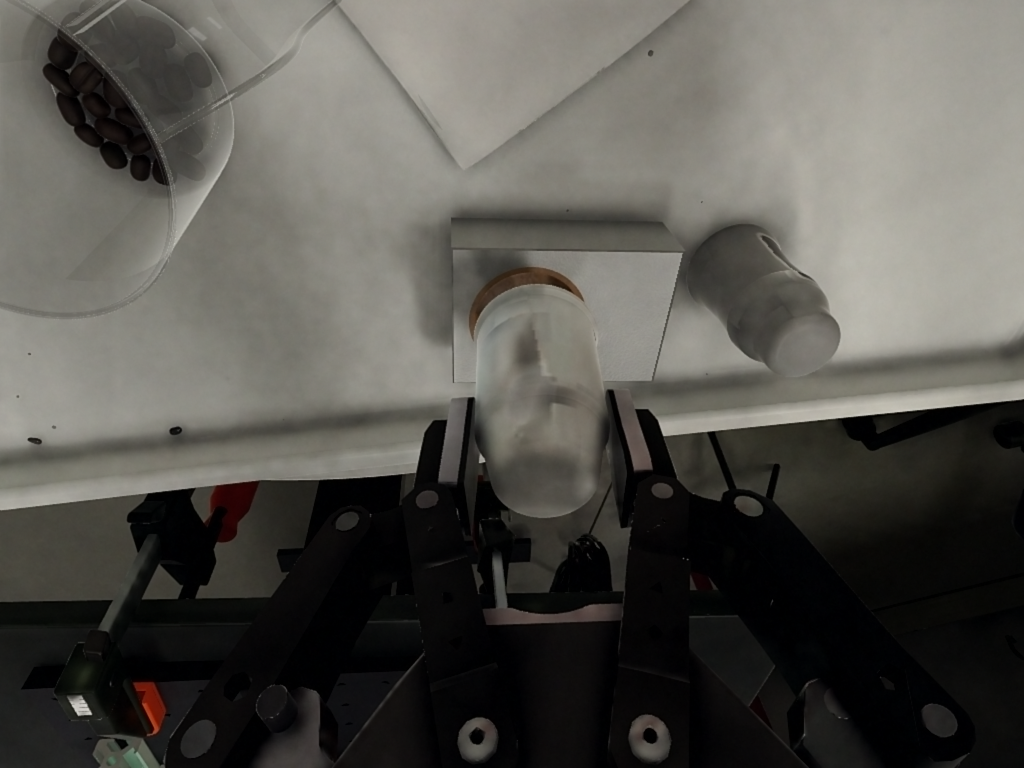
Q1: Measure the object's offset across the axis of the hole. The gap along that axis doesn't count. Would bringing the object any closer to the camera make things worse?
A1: Yes
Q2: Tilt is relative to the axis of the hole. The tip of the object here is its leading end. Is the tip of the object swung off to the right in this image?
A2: Yes.
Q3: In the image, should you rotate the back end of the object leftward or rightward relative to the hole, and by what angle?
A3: Rightward, 5°
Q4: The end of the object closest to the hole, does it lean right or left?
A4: It leans right.
